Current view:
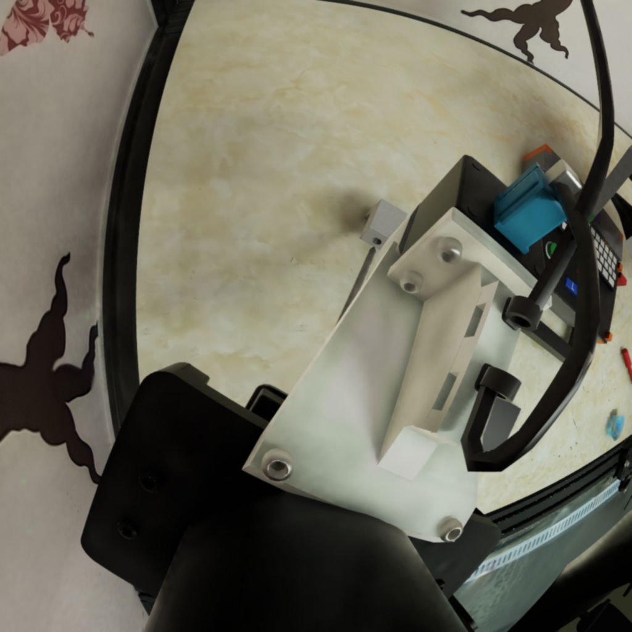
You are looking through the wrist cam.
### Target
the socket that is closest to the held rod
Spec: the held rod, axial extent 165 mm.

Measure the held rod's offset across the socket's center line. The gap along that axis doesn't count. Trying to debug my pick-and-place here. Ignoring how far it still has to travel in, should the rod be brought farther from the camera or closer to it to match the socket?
Closer
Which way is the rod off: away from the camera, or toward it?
away
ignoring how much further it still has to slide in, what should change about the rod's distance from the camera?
make it closer
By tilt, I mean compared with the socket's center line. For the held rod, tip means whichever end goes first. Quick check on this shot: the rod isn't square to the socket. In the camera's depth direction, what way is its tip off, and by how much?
Away from the camera, 16°
